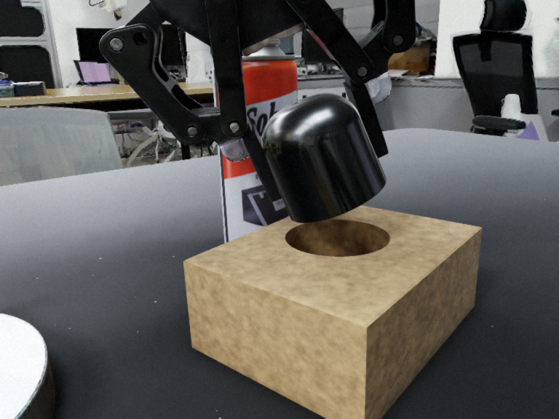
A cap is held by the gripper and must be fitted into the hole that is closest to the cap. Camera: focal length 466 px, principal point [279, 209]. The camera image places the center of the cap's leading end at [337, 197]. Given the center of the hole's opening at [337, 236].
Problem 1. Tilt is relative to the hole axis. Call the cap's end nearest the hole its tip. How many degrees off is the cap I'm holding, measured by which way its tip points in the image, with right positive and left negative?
21.8°
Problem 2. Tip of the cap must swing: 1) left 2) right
1
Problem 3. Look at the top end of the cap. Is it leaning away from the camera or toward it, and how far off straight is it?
Toward the camera, 3.8 degrees
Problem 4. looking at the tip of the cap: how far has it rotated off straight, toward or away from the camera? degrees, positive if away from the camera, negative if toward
+3.8°
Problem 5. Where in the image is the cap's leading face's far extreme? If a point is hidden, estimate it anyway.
[336, 182]
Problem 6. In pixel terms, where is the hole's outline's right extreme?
[390, 236]
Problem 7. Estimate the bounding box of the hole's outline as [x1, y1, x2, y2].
[285, 219, 389, 256]
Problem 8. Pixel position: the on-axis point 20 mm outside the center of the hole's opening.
[337, 200]
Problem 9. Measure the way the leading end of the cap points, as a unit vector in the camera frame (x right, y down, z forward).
[0.41, 0.87, 0.29]
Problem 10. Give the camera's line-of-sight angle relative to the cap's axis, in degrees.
71.8 degrees
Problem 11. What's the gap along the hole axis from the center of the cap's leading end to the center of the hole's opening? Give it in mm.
21.7 mm
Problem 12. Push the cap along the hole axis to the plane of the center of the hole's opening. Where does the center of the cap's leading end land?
[337, 236]
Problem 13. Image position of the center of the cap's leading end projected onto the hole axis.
[337, 197]
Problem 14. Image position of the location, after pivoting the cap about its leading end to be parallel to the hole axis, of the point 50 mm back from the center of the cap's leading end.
[337, 98]
